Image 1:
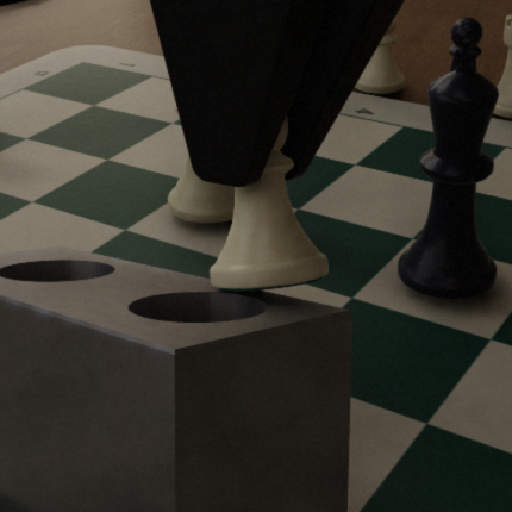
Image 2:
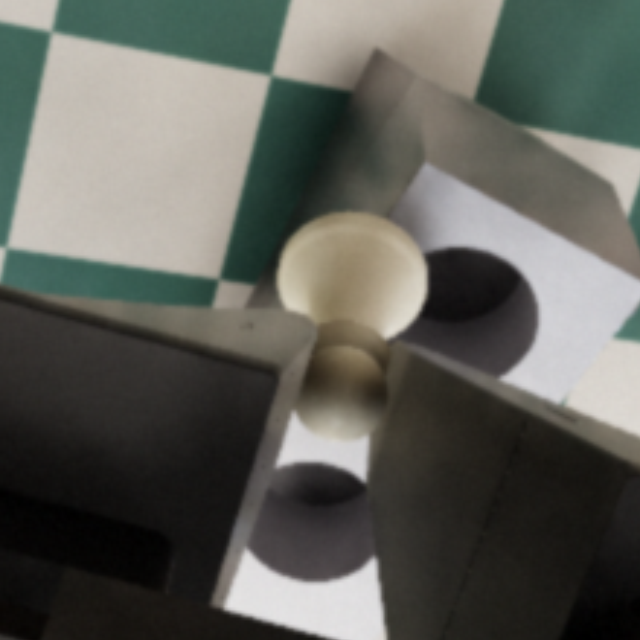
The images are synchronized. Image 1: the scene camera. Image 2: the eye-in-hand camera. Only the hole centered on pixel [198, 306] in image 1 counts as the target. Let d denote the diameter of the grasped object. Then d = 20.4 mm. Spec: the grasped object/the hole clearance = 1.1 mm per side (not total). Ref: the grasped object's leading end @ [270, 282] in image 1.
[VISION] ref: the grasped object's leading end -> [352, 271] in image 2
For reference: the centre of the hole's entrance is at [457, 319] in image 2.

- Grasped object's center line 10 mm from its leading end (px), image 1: [264, 224]
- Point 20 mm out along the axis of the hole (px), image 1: [197, 183]
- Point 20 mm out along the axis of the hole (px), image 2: [465, 395]
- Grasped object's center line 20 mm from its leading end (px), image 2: [343, 360]
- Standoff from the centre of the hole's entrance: 2 mm
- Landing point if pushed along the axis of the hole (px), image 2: [353, 265]
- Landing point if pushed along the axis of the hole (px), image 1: [270, 291]
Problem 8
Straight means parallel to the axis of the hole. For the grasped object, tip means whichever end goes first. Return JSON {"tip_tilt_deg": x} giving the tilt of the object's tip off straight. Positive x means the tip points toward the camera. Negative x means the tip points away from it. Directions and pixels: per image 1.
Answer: {"tip_tilt_deg": 4}
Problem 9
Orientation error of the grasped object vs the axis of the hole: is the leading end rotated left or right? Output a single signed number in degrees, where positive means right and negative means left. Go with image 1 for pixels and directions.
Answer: 6
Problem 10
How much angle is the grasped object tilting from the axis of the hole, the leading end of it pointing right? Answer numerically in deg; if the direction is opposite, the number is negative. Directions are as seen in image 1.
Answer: 6
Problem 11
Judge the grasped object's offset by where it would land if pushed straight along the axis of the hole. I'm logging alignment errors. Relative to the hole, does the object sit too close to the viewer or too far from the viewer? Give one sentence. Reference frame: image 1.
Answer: It sits too far from the viewer.
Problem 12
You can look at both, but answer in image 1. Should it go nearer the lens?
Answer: Yes
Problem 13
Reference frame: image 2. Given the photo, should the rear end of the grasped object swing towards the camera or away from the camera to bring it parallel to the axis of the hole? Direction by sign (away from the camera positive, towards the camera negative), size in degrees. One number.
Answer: -7
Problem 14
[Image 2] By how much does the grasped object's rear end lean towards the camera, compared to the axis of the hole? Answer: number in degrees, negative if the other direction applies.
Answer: -7
